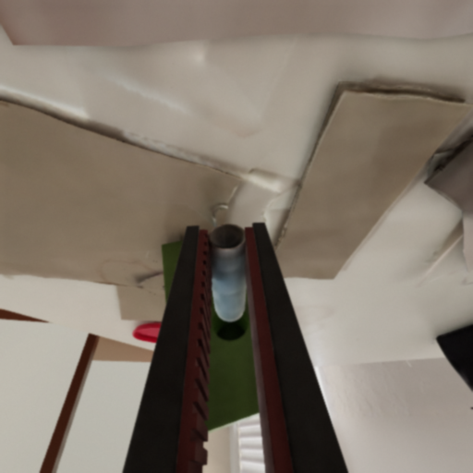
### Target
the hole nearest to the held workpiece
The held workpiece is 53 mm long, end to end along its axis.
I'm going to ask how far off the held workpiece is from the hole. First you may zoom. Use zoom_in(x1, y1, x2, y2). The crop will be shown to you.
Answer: zoom_in(150, 210, 310, 370)
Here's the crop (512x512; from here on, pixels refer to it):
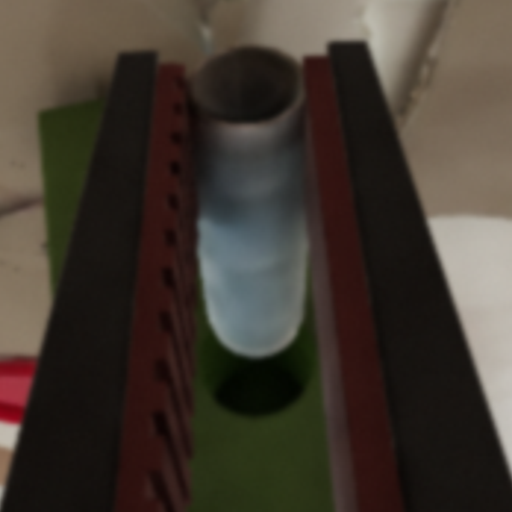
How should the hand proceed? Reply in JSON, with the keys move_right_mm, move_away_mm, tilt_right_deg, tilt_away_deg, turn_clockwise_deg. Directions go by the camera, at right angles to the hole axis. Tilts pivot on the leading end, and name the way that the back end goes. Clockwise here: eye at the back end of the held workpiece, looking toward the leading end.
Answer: {"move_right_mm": -0.2, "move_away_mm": 1.7, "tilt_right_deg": 0, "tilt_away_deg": -6, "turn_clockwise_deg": 0}
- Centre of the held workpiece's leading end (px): [256, 319]
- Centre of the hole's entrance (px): [257, 357]
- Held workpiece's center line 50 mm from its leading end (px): [247, 103]
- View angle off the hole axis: 20°
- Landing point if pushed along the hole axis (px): [259, 366]
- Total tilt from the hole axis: 6°
